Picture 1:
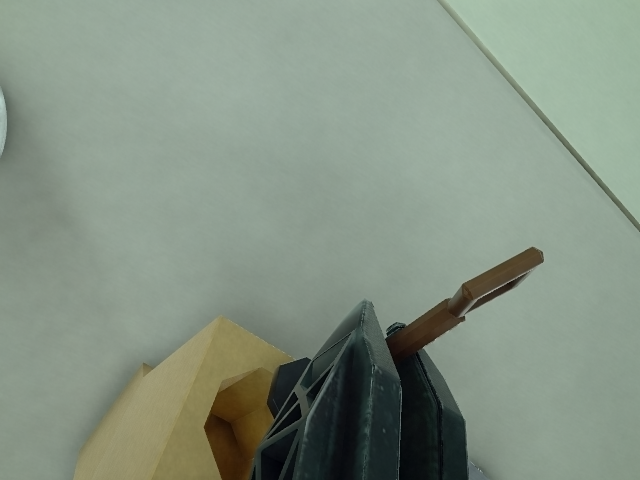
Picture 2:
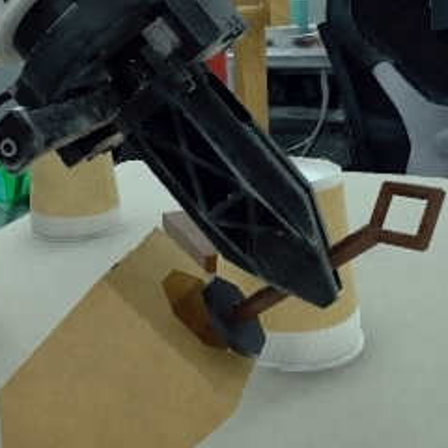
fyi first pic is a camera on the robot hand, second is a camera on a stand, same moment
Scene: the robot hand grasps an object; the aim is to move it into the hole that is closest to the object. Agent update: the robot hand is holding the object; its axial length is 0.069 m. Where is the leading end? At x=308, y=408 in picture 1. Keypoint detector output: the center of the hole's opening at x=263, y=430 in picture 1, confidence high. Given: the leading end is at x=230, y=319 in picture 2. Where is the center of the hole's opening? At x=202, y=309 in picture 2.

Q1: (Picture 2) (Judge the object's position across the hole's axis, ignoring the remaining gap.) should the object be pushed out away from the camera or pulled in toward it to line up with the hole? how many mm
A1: pushed out away from the camera, 5.6 mm
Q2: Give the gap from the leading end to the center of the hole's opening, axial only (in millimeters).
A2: 7.6
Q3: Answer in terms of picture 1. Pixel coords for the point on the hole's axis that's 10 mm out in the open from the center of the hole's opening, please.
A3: x=285, y=420
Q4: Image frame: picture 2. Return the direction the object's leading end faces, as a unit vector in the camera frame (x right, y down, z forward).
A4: [-0.69, 0.57, 0.45]
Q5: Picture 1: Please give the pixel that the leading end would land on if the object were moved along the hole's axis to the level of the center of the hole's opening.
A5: x=292, y=416
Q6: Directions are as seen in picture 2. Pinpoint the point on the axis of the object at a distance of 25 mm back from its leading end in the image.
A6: x=299, y=277
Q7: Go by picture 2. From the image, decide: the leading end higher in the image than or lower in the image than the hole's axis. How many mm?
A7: 7.6 mm lower
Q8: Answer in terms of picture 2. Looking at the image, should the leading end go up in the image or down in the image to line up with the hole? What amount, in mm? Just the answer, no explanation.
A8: 7.6 mm up
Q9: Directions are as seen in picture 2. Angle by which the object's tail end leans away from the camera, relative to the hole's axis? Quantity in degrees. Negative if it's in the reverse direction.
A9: +1
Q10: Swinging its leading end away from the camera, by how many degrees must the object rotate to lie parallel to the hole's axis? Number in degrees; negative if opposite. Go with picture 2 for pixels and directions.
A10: +1
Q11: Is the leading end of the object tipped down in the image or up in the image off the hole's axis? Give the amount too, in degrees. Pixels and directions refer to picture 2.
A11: 11° up
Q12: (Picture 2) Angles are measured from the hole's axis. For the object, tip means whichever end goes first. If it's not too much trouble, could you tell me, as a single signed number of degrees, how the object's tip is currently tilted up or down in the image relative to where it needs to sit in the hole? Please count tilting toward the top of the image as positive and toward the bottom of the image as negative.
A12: +11°
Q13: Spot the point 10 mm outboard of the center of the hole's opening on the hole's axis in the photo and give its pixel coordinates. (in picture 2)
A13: x=223, y=289
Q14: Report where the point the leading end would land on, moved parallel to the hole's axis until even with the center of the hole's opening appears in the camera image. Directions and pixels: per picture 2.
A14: x=214, y=334
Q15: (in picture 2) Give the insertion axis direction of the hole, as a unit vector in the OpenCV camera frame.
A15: [-0.57, 0.71, 0.41]
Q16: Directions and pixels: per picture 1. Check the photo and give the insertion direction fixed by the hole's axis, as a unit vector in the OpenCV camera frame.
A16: [-0.57, 0.46, 0.68]
